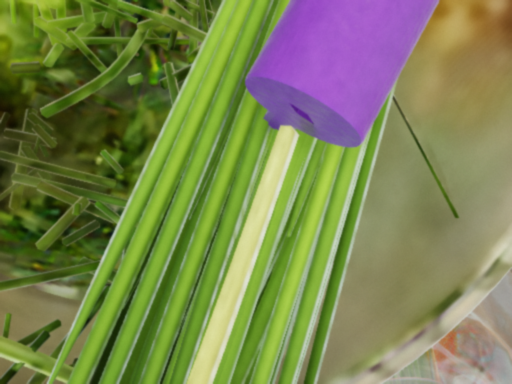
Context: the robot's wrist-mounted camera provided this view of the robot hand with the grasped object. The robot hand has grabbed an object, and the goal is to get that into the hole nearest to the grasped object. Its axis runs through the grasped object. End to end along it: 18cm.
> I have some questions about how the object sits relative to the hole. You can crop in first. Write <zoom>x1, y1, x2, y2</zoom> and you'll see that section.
<zoom>130, 0, 430, 300</zoom>
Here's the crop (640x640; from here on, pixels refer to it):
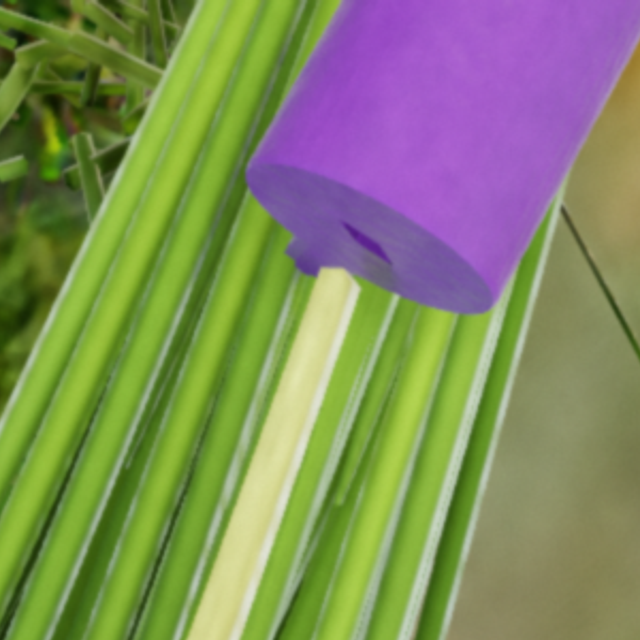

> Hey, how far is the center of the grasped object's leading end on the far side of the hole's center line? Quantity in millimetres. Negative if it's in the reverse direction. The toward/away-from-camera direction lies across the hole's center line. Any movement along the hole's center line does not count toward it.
-8.7

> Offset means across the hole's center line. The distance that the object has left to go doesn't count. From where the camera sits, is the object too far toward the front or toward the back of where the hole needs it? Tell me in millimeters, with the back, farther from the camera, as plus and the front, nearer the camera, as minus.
-8.7 mm

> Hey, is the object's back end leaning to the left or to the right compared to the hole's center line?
right

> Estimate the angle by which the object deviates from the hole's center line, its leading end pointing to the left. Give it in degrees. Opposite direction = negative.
7.9

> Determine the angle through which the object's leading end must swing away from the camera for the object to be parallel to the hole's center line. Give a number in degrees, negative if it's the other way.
-1.9

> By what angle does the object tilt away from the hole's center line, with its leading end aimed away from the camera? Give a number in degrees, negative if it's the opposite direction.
1.9
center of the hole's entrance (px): (367, 242)
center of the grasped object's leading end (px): (344, 268)
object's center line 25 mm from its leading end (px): (230, 564)
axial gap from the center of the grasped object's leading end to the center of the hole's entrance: 5.1 mm
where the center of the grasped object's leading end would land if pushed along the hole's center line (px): (375, 214)
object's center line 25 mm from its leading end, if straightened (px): (190, 545)
